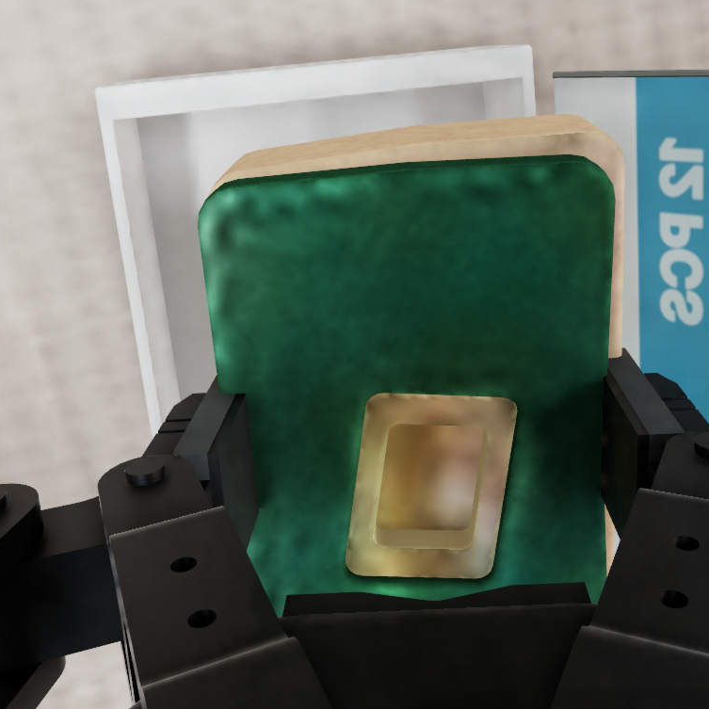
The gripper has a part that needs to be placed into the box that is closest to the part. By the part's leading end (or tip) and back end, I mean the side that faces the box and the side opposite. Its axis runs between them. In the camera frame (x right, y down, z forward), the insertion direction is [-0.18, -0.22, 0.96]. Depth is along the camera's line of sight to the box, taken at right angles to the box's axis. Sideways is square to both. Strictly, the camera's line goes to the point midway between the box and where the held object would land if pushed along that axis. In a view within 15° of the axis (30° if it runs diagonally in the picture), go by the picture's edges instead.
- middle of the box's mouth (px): (356, 377)
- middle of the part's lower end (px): (420, 402)
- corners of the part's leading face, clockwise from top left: (212, 133), (597, 110), (593, 626), (275, 642)
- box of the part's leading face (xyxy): [212, 110, 597, 642]
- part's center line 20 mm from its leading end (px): (422, 454)
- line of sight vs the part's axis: 27°
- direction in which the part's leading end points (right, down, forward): [-0.01, -0.29, 0.96]
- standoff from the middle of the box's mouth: 19.8 mm
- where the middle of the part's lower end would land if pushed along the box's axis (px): (403, 368)
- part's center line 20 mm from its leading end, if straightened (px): (442, 446)
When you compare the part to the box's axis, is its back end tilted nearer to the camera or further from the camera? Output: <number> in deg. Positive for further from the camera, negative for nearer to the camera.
0
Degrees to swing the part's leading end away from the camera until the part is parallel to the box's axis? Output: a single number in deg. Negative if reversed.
0
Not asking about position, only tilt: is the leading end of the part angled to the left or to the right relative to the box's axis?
right
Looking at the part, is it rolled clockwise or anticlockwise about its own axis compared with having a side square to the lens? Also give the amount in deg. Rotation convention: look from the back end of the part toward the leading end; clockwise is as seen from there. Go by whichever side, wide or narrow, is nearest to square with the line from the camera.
1° anticlockwise
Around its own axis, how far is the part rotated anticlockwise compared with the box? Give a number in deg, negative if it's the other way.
-1
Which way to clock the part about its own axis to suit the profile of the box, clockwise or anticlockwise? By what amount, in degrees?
1° anticlockwise
